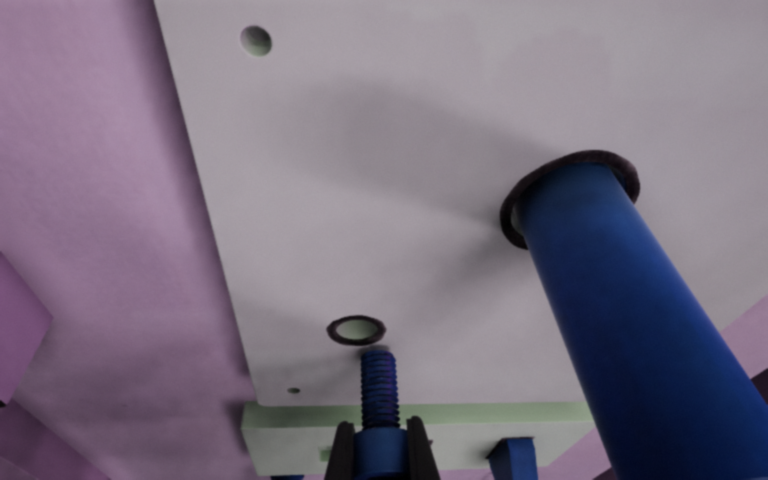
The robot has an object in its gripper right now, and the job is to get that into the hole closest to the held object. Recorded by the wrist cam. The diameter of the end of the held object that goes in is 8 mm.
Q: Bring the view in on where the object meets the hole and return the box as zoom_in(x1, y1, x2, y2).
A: zoom_in(270, 250, 500, 480)
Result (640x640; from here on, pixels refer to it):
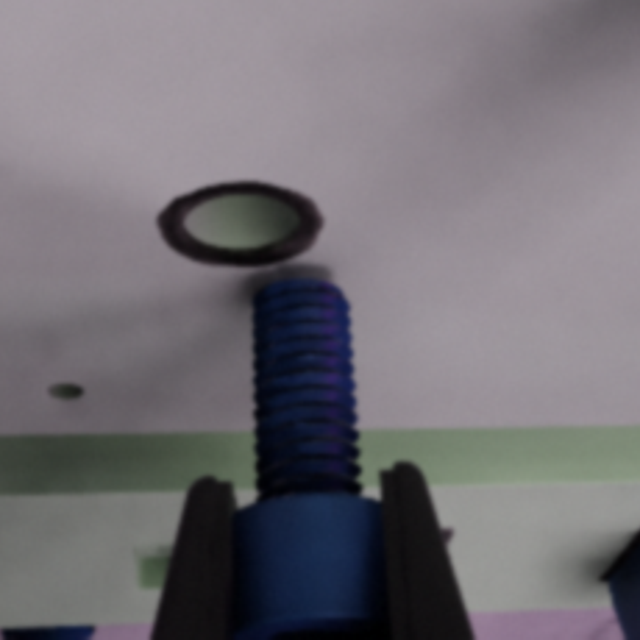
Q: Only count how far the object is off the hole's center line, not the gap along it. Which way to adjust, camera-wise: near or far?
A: Near.
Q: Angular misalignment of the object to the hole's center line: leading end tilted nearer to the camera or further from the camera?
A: Nearer
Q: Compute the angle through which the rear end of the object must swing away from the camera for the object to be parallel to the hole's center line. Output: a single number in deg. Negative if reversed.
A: -3.2
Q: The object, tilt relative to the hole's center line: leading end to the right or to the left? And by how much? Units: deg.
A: 0.4° right
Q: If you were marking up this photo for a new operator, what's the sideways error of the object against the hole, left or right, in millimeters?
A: Right, 4.5 mm
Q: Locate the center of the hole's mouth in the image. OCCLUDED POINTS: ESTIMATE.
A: (241, 226)
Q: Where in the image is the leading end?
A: (300, 300)
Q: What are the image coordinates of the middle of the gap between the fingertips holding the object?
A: (319, 512)
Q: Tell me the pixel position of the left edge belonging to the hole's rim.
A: (182, 229)
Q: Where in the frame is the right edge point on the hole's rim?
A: (300, 224)
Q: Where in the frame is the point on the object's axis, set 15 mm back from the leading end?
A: (309, 490)
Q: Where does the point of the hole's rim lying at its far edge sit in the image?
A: (243, 256)
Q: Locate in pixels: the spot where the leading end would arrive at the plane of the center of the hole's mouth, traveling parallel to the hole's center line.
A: (299, 280)
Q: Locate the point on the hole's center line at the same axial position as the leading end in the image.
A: (242, 247)
